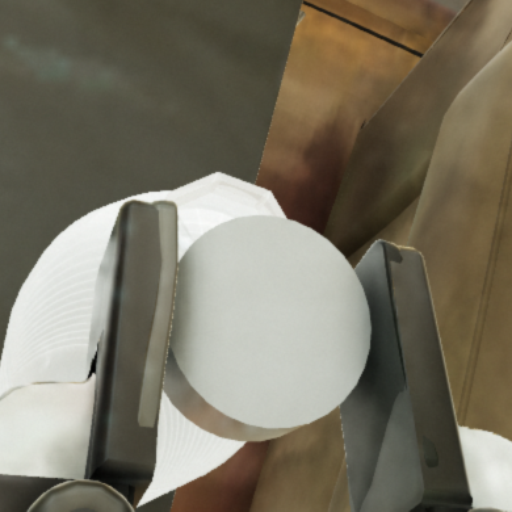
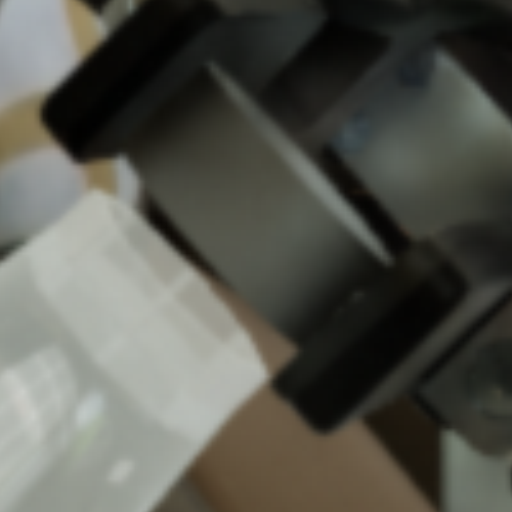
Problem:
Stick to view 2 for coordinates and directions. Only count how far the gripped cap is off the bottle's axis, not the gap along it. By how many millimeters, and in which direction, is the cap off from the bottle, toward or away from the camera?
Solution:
16 mm away from the camera

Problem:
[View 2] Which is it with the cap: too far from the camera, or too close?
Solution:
Too far from the camera, 16 mm.
